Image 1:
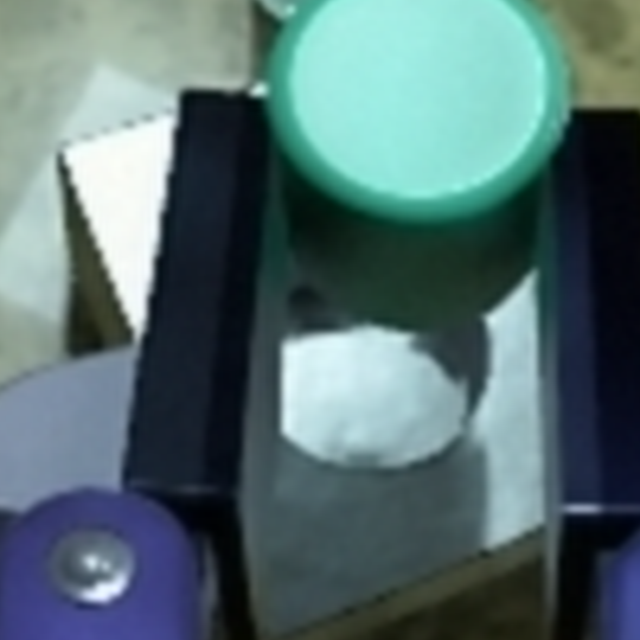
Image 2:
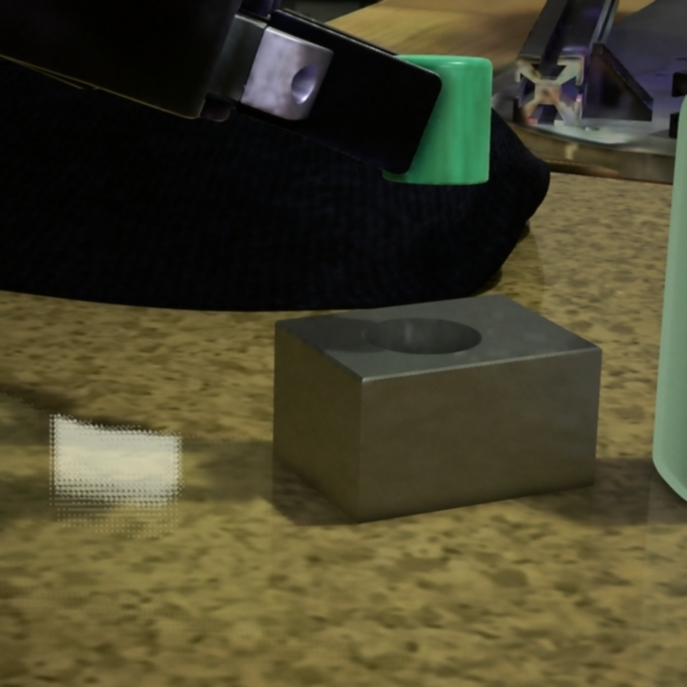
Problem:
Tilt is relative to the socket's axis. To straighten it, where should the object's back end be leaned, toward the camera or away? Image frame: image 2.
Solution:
It should be leaned toward the camera.
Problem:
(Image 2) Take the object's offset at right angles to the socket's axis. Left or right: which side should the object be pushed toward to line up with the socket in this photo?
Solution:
left
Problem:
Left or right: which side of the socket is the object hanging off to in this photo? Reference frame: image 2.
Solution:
right
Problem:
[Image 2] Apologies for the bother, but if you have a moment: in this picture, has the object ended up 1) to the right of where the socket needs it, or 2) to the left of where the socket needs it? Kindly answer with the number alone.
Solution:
1
